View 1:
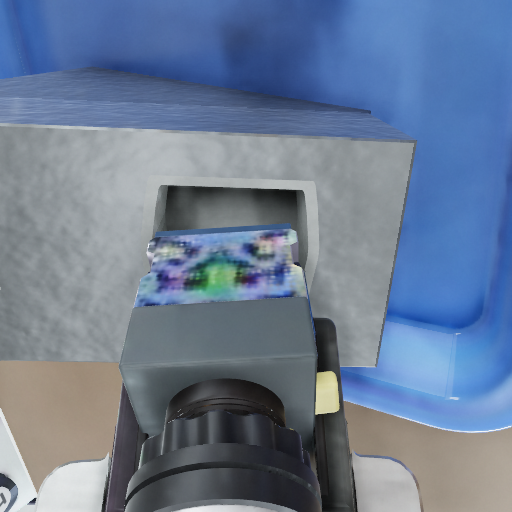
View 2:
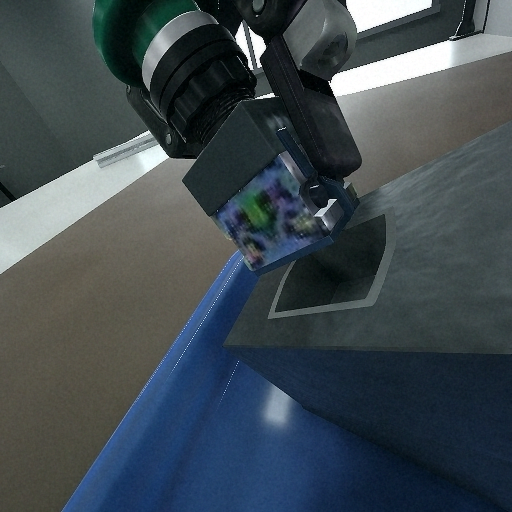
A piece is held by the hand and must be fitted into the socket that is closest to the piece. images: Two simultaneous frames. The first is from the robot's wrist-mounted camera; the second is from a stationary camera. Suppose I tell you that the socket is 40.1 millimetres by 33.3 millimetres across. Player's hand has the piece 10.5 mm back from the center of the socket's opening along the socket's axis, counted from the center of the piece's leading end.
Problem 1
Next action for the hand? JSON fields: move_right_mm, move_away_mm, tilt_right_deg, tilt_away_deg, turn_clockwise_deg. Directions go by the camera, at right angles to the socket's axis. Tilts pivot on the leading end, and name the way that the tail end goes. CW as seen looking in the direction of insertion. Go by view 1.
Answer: {"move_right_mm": 0.2, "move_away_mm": -2.0, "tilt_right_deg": -1, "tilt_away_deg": -14, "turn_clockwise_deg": 6}
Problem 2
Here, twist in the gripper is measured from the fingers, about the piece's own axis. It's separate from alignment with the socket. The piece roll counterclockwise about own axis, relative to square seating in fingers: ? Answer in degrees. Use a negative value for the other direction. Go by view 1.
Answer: 4
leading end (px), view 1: (228, 274)
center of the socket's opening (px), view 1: (230, 250)
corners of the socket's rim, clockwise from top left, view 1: (149, 184), (313, 190), (302, 308), (154, 304)
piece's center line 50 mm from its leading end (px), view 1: (224, 478)
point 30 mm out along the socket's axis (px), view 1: (228, 308)
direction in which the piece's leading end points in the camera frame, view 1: [-0.03, -0.61, 0.79]
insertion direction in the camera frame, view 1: [-0.03, -0.40, 0.91]
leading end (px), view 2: (308, 240)
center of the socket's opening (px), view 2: (326, 265)
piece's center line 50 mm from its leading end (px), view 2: (214, 104)
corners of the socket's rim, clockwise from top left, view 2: (300, 248), (392, 210), (375, 297), (269, 313)
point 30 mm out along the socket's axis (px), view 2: (263, 201)
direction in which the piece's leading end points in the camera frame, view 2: [0.59, 0.80, 0.14]
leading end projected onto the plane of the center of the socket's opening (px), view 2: (328, 261)
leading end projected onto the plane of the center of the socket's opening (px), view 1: (229, 257)
